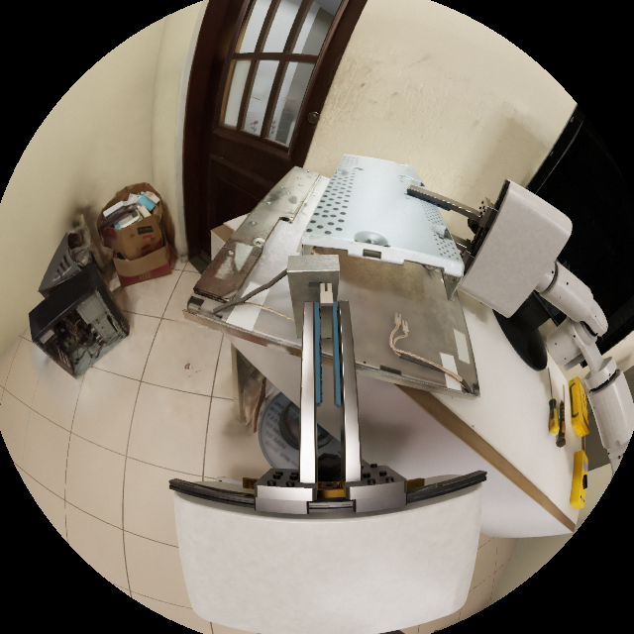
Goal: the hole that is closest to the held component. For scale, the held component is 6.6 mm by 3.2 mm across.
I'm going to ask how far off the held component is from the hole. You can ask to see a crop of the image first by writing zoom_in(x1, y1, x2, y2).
zoom_in(290, 240, 390, 340)
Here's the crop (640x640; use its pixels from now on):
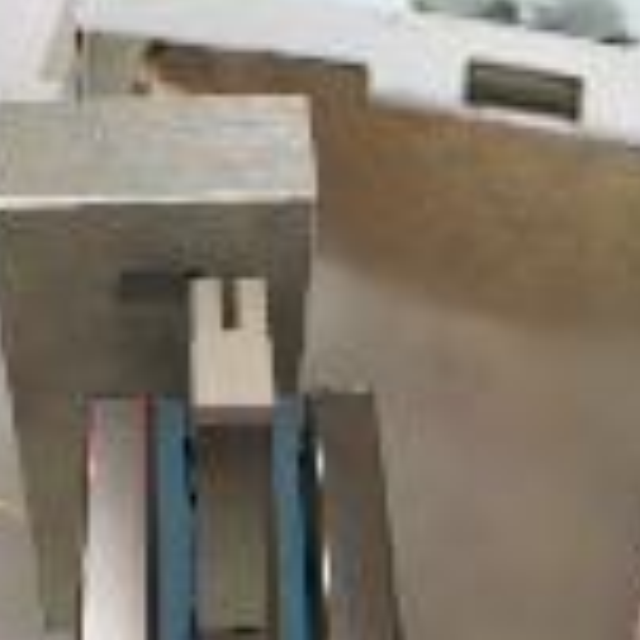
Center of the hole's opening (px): (159, 286)
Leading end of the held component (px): (227, 288)
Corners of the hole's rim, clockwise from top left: (115, 271), (203, 268), (202, 301), (117, 303)
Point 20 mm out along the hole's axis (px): (163, 471)
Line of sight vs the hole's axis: 47 degrees
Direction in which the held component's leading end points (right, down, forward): [-0.02, -0.87, 0.49]

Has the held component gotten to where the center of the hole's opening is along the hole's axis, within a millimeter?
Yes
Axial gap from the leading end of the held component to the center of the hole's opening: 0.7 mm
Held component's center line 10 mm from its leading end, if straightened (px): (233, 376)
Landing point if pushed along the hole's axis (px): (227, 282)

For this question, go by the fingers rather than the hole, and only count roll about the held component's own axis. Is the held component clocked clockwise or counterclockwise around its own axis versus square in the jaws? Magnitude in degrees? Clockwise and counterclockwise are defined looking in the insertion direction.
Hard to tell from this view: probably between 25 degrees clockwise and 4 degrees counterclockwise. A closer look or another angle would help.

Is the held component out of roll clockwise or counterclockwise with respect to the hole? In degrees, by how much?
Can't tell exactly from this view: probably between 20 degrees clockwise and 10 degrees counterclockwise. A closer look or another angle would help.

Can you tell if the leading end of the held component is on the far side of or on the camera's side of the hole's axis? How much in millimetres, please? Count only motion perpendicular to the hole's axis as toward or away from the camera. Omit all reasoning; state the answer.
Camera's side, 0.1 mm

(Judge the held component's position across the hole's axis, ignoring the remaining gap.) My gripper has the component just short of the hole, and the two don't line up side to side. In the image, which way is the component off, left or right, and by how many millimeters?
Right, 5.9 mm

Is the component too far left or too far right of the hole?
right

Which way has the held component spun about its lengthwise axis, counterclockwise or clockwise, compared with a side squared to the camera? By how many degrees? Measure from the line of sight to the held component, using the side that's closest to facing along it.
Can't tell exactly from this view: probably between 25 degrees clockwise and 5 degrees counterclockwise. A closer look or another angle would help.

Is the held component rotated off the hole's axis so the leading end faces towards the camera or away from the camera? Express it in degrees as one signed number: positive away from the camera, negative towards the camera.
-6
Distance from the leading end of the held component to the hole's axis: 5.9 mm
